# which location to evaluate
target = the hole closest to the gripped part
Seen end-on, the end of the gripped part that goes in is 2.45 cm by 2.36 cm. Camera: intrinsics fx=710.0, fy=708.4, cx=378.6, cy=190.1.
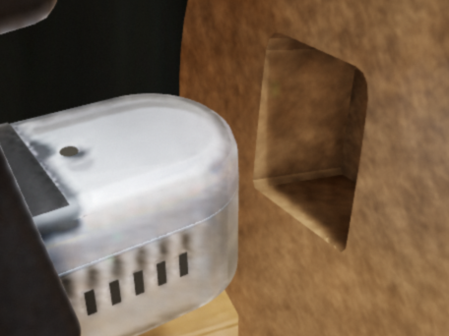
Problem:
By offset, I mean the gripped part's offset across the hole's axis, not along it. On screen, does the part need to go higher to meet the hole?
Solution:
Yes
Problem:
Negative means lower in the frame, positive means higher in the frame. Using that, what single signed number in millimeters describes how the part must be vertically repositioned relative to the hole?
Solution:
+5 mm
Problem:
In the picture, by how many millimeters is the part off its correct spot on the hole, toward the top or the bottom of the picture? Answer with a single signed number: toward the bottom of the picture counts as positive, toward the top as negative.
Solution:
+5 mm
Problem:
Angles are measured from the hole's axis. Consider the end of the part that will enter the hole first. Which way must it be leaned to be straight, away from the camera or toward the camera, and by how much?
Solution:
Away from the camera, 3°
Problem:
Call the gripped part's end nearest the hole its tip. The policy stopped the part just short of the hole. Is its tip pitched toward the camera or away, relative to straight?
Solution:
Its tip is pitched toward the camera.
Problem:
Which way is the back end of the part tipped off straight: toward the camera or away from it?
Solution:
The back end is tipped away from the camera.
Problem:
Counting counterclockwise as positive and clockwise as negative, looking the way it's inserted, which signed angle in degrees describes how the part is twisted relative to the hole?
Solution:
-10°
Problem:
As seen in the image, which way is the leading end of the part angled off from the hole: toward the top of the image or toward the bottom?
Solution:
top
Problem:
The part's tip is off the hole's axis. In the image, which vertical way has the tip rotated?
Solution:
Up
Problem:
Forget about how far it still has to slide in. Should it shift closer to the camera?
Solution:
Yes
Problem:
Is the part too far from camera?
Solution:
Yes
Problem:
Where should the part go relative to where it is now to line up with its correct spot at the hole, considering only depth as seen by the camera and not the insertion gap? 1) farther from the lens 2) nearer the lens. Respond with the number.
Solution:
2
